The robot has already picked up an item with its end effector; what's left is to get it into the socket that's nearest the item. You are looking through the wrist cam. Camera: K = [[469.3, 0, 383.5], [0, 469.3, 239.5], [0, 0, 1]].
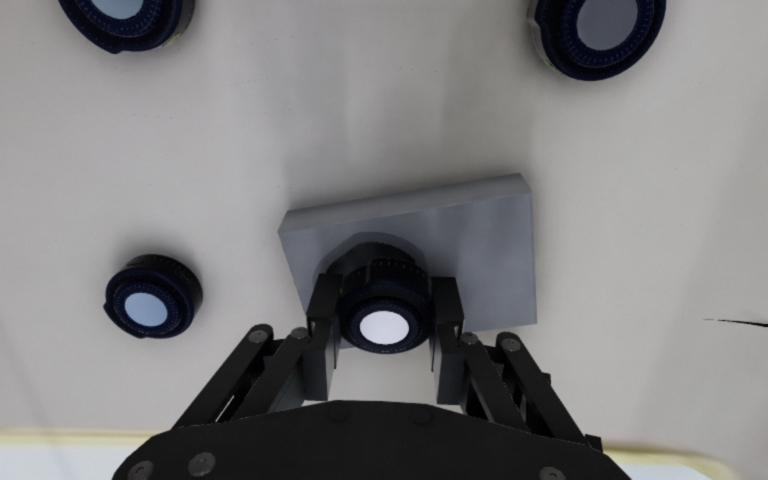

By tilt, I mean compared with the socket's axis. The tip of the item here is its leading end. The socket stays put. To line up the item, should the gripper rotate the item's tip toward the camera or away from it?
Rotate the tip 9° away from the camera.
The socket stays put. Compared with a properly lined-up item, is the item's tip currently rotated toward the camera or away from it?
The tip is rotated 9° toward the camera.
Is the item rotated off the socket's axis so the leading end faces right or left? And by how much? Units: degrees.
0°
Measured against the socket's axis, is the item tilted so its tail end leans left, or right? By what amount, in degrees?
0°
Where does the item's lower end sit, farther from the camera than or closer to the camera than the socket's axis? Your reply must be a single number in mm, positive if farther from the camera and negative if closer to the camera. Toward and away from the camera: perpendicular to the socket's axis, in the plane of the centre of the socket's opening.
-0.6
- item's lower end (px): (386, 295)
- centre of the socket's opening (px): (373, 287)
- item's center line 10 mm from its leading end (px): (385, 320)
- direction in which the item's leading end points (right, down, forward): [0.04, -0.61, 0.79]
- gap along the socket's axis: 4.9 mm
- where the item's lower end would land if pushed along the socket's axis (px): (386, 286)
